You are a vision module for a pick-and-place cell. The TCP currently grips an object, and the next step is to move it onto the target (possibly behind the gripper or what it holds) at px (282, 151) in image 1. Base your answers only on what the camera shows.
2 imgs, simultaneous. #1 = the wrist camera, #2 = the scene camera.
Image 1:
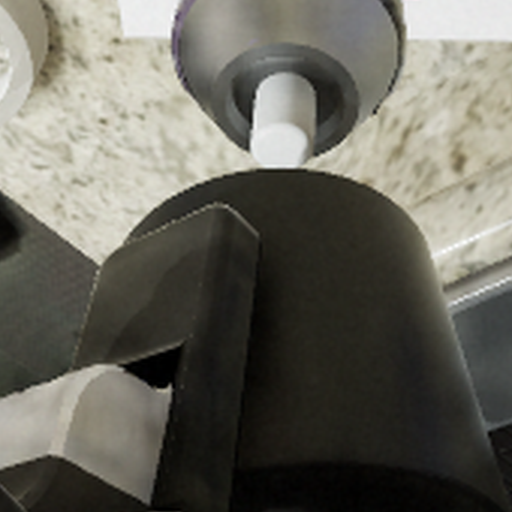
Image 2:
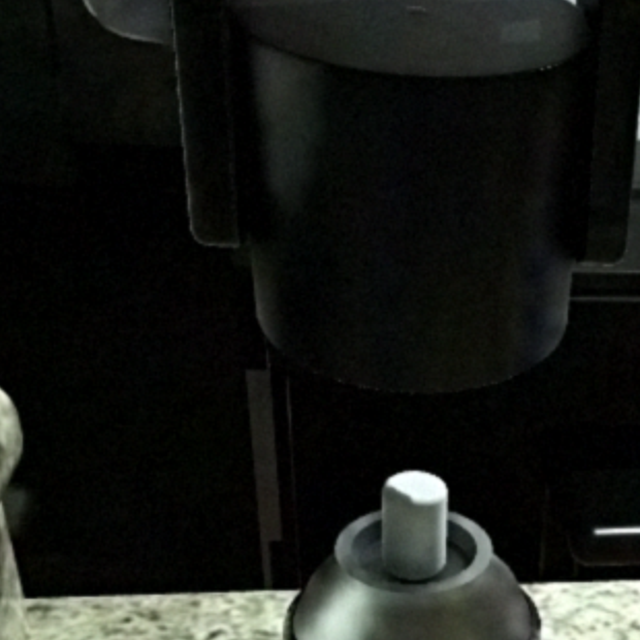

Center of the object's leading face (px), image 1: (272, 294)
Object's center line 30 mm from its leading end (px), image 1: (287, 462)
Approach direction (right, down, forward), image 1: [0.06, -0.68, 0.73]
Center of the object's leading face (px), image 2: (414, 307)
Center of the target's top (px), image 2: (414, 484)
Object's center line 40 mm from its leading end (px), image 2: (414, 61)
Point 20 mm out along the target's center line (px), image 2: (414, 386)
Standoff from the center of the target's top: 34.5 mm
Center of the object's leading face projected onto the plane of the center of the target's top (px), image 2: (414, 483)
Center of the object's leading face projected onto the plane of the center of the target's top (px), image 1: (280, 152)

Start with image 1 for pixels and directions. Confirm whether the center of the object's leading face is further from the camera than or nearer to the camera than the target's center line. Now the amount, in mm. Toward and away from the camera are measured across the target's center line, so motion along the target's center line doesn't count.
Further, 0.3 mm

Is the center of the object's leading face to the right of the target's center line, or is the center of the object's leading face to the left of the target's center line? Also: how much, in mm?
Left, 0.3 mm

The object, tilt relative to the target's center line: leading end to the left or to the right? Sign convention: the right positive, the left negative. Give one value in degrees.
-6

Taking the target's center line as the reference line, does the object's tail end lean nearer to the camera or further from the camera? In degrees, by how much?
Nearer, 5°

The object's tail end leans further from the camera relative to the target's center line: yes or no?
No

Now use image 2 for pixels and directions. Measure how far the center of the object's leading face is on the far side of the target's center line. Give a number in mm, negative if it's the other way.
0.4
